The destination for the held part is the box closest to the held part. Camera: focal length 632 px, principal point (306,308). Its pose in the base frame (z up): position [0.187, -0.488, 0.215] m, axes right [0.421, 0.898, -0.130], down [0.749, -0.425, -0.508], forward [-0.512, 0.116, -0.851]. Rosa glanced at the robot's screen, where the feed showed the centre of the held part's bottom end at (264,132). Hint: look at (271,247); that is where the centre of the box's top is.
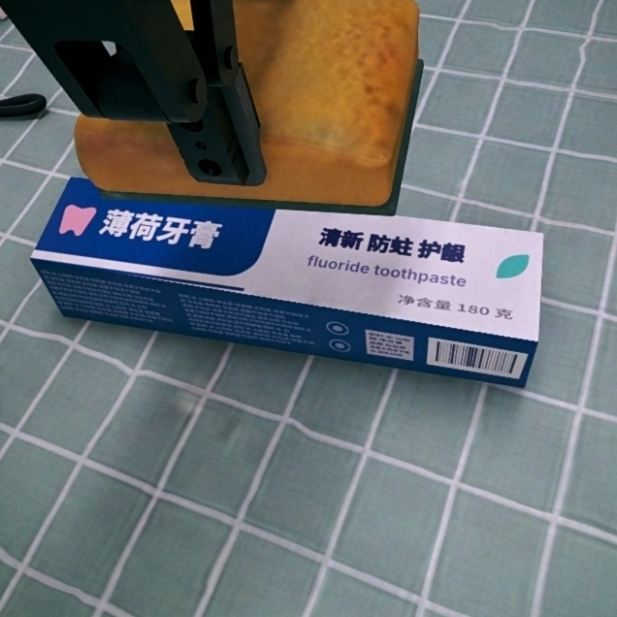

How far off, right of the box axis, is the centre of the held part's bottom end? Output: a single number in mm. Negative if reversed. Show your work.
Leading end at (264,132), box at (271,247)
Gap along the axis ≈ 68.0 mm
Pushed straight on, it lands at (294,250)
Its miss has a component of 21.2 px right
Scale that way ≈ 2.32 px/mm
Offset = 21.2 / 2.32 = 9.1 mm
So: 9.1
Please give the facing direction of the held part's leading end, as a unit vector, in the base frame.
[0.02, 0.04, -1.00]
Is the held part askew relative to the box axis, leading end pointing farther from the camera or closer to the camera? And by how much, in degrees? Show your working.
If it were straight, the held part would be seen about 48° from end-on
It's seen about 48° from end-on
Its top leans 48 - 48 = 0°
So: 0 degrees
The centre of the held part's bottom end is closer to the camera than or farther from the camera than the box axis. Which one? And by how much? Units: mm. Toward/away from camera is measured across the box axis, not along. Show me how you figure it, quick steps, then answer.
Leading end at (264,132), box at (271,247)
Gap along the axis ≈ 68.0 mm
Pushed straight on, it lands at (294,250)
Its miss has a component of 9.6 px closer to the camera
Scale that way ≈ 1.85 px/mm
Offset = 9.6 / 1.85 = 5.2 mm
So: Closer, 5.2 mm
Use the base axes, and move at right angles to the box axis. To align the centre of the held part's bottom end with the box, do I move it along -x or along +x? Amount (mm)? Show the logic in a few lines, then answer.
Move right ≈ -9.2 mm, along [0.20, 0.98, 0.00]
Move farther from the camera ≈ 5.2 mm, along [-0.98, 0.20, 0.00]
x: -9.2 × 0.2 + 5.2 × -0.98 = -6.9 mm
So: -x, 6.9 mm
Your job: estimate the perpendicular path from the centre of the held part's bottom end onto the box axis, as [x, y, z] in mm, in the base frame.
[-6.9, -7.9, 0.0]
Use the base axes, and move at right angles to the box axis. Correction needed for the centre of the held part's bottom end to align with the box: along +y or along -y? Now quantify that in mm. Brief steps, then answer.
Move right ≈ -9.2 mm, along [0.20, 0.98, 0.00]
Move farther from the camera ≈ 5.2 mm, along [-0.98, 0.20, 0.00]
y: -9.2 × 0.98 + 5.2 × 0.2 = -8.0 mm
So: -y, 8.0 mm
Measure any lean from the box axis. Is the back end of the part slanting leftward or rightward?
It slants leftward.
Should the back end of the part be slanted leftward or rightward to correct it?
It should be slanted rightward.
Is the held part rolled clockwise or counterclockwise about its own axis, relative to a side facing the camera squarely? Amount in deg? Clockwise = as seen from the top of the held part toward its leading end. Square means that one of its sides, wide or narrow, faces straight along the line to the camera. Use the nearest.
Clockwise, 26 degrees
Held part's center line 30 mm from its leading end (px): (241,57)
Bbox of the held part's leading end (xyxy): [101, 66, 424, 218]
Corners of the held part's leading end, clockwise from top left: (164,67), (424,66), (396,218), (101,201)
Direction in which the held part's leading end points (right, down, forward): [0.18, 0.51, 0.84]
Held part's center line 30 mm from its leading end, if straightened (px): (246,57)
